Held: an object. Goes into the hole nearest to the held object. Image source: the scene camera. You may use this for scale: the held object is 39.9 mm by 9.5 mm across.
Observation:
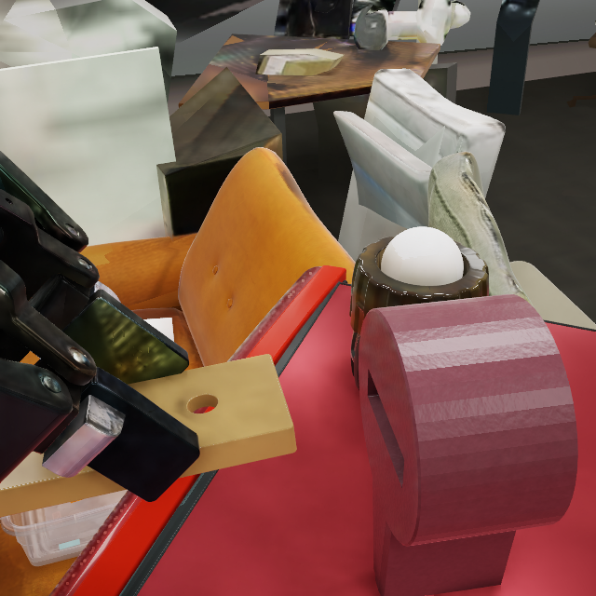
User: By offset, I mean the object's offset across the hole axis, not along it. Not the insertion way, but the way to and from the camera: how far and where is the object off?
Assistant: 10.9 mm too far from the camera
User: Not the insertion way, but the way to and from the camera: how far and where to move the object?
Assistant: 10.9 mm closer to the camera
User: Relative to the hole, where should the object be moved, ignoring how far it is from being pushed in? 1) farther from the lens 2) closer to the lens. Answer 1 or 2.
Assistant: 2
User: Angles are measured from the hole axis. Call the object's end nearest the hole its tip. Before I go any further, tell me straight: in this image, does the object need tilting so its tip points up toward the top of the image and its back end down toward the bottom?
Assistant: No
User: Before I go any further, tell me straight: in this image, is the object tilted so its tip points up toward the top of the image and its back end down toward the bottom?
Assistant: Yes
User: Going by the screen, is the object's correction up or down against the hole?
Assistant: The correction is down on the screen.
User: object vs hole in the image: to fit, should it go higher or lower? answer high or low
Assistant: low
